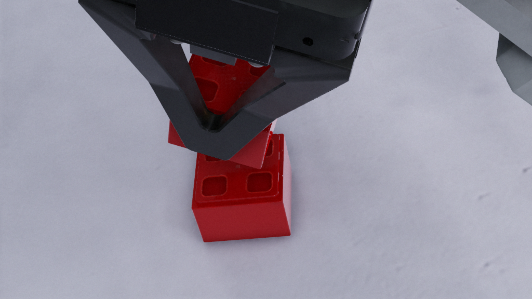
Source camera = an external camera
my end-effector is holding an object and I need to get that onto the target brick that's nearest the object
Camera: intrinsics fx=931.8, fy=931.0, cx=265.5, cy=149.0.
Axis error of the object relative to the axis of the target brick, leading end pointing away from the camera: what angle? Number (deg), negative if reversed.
9
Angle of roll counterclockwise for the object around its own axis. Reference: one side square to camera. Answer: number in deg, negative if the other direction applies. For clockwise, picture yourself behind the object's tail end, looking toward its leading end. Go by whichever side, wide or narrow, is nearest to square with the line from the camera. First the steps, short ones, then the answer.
Across its leading end, its midline runs from [181, 108] to [272, 133]
Square to the camera, that would run from [180, 113] to [273, 128]
So it's rolled about 9° clockwise
Answer: -9
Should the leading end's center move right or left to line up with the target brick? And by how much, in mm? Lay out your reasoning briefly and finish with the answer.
Leading end at [226, 120], target brick at [237, 166]
Gap along the axis ≈ 20.7 mm
Pushed straight on, it lands at [238, 162]
Its miss has a component of 2.0 px right
Scale that way ≈ 2.92 px/mm
Offset = 2.0 / 2.92 = 0.7 mm
Answer: 0.7 mm left
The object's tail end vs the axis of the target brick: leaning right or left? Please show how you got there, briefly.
Leading end at [226, 120]
20 mm back along its center line: [233, 80]
If it were straight, that would be at [214, 76]
The difference has a component of 17.3 px right
At about 3.22 px/mm, that's 17.3 / 3.22 = 5.4 mm
Its tail end leans asin(5.4 / 20) = 16° that way, so its leading end points left
Answer: Right
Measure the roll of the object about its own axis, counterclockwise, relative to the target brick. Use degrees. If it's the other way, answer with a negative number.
-13
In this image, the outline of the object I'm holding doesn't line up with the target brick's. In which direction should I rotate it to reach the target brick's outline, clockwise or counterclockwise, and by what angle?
Counterclockwise, 13°.
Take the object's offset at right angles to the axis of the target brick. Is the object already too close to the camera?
No
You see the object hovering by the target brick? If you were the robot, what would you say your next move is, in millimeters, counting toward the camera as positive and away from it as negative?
+1.7 mm
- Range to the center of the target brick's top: 31.9 cm
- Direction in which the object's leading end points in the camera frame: [-0.13, 0.61, 0.78]
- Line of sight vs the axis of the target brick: 43°
